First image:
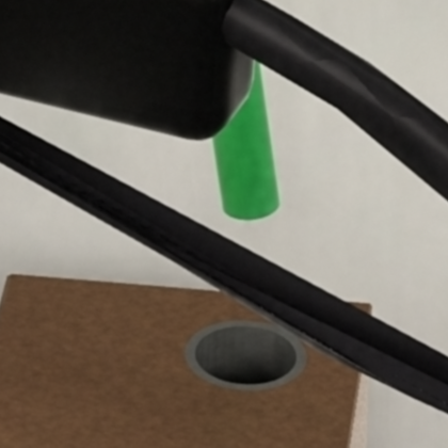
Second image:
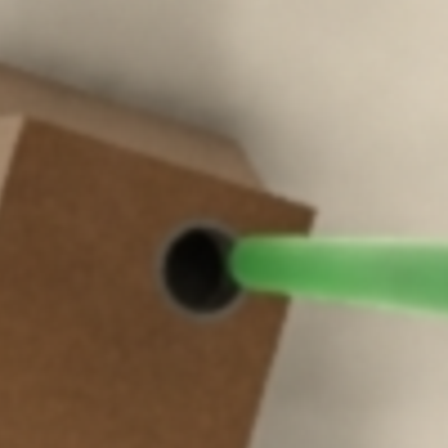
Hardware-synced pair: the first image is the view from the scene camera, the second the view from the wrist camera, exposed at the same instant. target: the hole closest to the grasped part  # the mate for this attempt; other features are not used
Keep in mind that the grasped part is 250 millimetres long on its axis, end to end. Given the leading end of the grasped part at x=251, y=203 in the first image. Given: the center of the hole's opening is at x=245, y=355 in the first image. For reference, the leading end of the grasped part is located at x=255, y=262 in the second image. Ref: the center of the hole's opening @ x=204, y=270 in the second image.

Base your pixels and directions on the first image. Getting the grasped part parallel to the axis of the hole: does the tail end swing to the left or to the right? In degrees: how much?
right, 7 deg
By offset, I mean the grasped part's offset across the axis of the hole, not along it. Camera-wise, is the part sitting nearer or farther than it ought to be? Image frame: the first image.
farther
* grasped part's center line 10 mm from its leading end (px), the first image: x=242, y=139
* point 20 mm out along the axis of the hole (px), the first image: x=249, y=228
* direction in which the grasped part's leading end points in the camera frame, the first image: [0.10, 0.86, 0.50]
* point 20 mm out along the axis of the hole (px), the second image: x=246, y=276
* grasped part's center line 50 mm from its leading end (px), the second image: x=338, y=270
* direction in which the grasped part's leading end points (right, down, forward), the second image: [-0.29, -0.02, 0.96]
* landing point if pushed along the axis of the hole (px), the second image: x=207, y=256
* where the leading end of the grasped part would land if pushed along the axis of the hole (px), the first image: x=246, y=345
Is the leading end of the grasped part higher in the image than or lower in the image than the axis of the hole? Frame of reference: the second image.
higher
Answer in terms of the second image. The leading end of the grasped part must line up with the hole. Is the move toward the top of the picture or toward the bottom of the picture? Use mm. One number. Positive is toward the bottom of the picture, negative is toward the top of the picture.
+2
